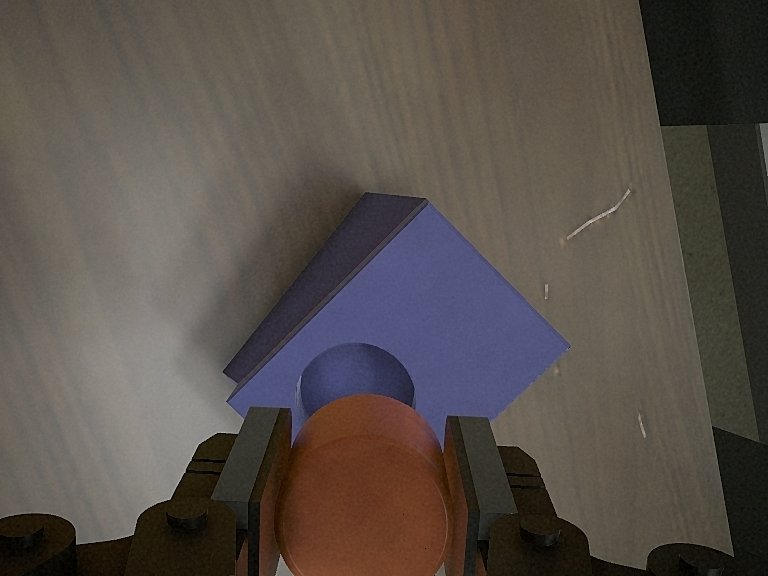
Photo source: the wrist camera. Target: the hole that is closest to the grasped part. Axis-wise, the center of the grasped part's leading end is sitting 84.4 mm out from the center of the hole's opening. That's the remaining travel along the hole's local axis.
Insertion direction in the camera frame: [0.01, -0.14, 0.99]
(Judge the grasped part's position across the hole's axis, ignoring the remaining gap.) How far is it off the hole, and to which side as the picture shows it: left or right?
5 mm to the right
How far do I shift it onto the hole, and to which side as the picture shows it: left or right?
5 mm to the left
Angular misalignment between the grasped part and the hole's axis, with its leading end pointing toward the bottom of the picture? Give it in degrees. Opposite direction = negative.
-1
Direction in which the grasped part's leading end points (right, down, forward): [0.00, -0.15, 0.99]
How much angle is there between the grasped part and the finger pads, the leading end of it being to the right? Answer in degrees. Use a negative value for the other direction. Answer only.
0
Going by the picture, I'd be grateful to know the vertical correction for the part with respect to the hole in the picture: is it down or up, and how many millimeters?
Down, 10 mm
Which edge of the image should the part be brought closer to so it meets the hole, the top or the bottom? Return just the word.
bottom
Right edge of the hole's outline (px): [416, 402]
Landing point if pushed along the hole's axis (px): [374, 364]
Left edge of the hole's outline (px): [294, 402]
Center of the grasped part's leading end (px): [366, 469]
